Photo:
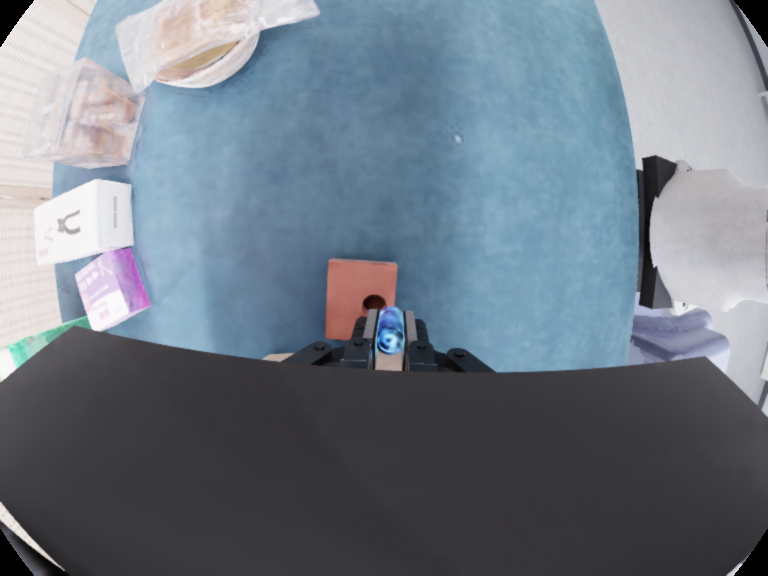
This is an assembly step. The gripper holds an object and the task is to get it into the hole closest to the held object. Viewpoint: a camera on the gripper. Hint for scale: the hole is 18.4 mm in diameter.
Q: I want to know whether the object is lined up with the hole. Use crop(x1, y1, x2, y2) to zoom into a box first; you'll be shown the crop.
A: crop(350, 280, 450, 380)
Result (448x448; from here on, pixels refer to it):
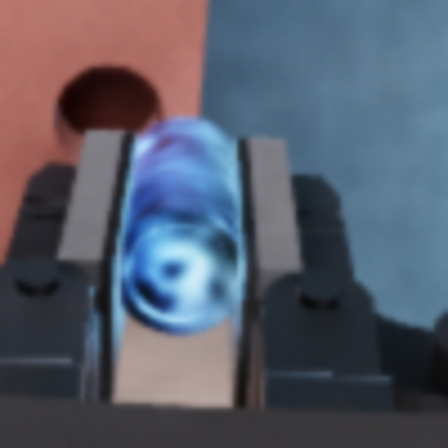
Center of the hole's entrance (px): (108, 119)
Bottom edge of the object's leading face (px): (183, 224)
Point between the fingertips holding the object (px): (182, 220)
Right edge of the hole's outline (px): (164, 119)
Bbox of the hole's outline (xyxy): [53, 65, 163, 172]
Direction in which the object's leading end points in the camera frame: [0.04, -0.25, 0.97]
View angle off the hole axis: 13°
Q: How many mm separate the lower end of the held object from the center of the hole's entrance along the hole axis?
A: Hard to tell when looking along the axis: probably 17 to 42 mm. A side view would settle it.
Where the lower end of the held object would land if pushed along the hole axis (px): (174, 132)
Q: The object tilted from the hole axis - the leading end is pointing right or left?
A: Right
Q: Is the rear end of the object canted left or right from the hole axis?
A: Left
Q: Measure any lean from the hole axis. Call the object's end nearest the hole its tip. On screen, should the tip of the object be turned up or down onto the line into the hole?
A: down
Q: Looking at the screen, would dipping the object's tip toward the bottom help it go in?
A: Yes
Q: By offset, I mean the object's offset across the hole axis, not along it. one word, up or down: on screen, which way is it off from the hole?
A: down
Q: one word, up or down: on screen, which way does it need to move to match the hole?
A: up
